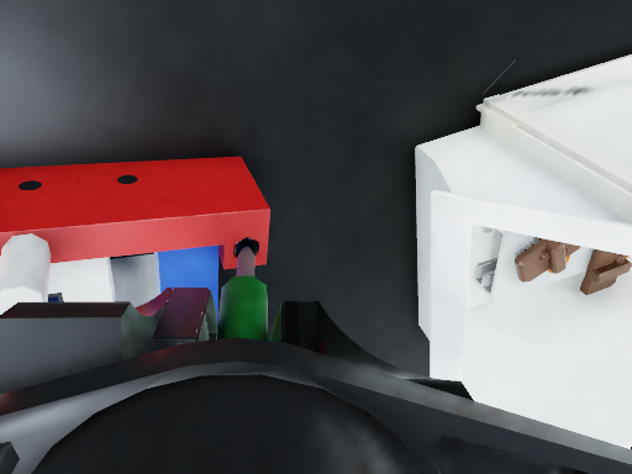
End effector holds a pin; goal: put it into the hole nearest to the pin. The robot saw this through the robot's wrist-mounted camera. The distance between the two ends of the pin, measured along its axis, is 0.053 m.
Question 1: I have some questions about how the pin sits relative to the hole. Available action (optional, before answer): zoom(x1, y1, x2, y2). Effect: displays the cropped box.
zoom(190, 200, 320, 330)
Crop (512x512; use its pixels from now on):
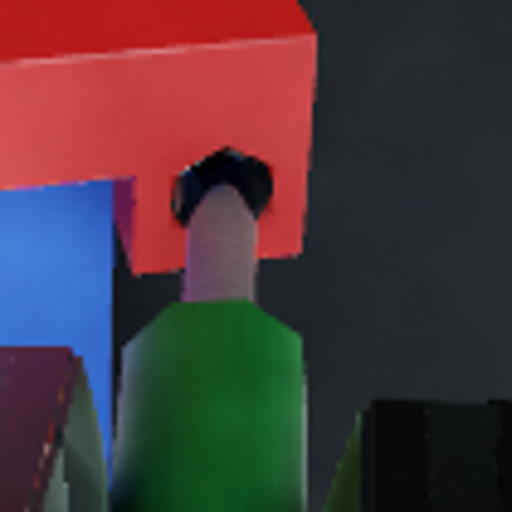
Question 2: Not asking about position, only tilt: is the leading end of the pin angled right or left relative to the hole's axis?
right
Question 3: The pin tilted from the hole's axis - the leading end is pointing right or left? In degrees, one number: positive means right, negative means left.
+14
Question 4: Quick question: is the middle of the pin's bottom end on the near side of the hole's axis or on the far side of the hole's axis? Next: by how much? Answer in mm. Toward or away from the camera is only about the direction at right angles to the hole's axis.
near side, 0.1 mm
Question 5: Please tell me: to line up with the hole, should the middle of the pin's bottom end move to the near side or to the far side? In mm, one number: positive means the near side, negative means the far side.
-0.1
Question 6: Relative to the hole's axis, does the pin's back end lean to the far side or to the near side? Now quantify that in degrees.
near side, 6°
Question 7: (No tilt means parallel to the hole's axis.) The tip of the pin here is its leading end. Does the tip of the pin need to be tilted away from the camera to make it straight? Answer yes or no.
no
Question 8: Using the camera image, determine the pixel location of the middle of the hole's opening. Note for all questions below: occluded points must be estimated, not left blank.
(222, 195)
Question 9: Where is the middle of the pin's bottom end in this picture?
(223, 196)
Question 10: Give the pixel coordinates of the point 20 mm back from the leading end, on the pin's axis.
(217, 333)
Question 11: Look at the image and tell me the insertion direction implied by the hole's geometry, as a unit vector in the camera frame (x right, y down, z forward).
[-0.35, -0.55, 0.76]
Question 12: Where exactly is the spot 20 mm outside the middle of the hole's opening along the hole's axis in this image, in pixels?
(281, 331)
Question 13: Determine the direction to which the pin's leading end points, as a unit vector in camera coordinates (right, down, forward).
[-0.09, -0.54, 0.83]
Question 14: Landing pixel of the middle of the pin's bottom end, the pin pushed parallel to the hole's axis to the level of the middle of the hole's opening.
(222, 194)
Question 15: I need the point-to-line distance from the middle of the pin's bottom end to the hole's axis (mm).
0.2 mm
